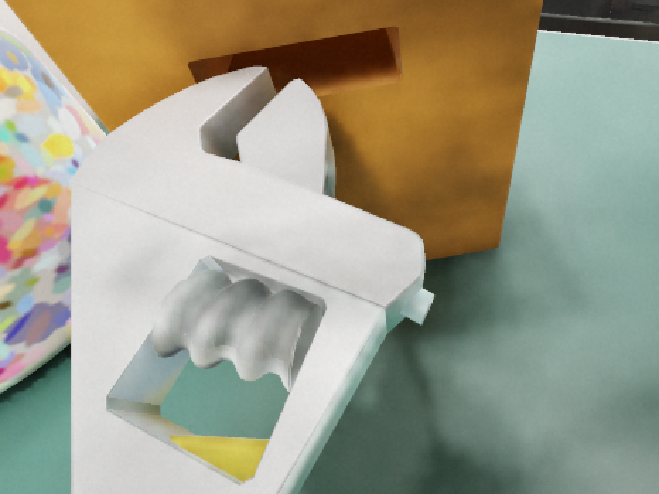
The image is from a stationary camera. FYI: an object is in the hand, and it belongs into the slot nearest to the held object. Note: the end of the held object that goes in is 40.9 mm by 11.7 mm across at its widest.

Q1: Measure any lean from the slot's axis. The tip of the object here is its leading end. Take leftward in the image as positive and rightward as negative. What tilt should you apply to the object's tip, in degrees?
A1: 5°
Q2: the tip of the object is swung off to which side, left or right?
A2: right
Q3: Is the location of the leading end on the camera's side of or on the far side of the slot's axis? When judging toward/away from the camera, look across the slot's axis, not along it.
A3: Far side
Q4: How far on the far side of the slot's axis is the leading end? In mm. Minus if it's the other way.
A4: 3.2
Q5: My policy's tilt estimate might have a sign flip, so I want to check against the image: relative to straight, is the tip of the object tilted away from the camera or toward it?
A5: The tip is tilted toward the camera.
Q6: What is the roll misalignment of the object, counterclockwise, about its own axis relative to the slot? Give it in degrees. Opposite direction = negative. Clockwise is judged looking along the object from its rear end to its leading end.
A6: -4
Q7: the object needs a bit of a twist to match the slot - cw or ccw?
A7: ccw
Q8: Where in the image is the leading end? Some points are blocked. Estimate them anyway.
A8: [259, 85]
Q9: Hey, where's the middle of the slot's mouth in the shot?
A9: [299, 72]
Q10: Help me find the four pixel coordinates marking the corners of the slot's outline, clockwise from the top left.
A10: [184, 62], [398, 24], [403, 81], [212, 115]
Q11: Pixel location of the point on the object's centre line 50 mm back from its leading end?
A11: [164, 371]
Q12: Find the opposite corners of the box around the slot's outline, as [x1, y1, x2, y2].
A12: [184, 24, 403, 115]
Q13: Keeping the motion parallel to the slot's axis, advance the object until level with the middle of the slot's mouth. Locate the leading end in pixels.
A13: [261, 79]
